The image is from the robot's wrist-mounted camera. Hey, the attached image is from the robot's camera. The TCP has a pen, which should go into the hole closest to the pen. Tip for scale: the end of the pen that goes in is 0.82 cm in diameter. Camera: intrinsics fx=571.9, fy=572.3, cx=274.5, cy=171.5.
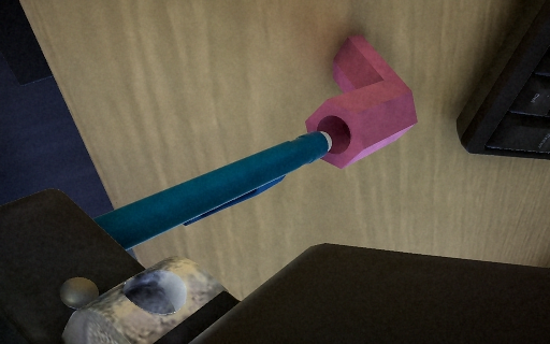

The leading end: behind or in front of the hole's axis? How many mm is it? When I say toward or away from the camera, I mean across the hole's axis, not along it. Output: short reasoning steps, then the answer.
Leading end at x=323, y=141, hole at x=333, y=134
Gap along the axis ≈ 2.1 mm
Pushed straight in, it lands at x=327, y=139
Its miss has a component of 7.4 px away from the viewer
Scale that way ≈ 2.8 px/mm
Offset = 7.4 / 2.8 = 2.6 mm
=> behind, 2.6 mm
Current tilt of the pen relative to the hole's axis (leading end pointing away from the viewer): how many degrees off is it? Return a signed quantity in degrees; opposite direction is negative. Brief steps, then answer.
If it were straight, the pen would be seen about 35° from end-on
It's seen about 35° from end-on
Its rear end leans 35 - 35 = 0°
=> 0
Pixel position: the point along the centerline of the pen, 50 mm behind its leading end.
x=207, y=191
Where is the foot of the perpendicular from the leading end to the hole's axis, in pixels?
x=329, y=136
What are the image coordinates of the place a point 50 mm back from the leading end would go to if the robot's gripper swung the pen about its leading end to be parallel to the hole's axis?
x=208, y=192
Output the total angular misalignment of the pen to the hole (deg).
0°
